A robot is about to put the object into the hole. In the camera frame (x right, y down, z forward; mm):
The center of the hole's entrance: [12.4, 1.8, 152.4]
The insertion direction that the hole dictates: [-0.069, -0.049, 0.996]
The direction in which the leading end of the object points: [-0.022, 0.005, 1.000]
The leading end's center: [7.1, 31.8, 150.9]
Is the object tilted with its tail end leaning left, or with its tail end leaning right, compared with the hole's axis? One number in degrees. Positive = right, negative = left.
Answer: -3
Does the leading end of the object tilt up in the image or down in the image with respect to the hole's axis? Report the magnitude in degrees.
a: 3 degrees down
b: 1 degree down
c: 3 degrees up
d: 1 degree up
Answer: a
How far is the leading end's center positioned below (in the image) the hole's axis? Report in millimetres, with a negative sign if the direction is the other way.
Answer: 29.9
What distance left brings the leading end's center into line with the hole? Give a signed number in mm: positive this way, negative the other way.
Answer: -5.5
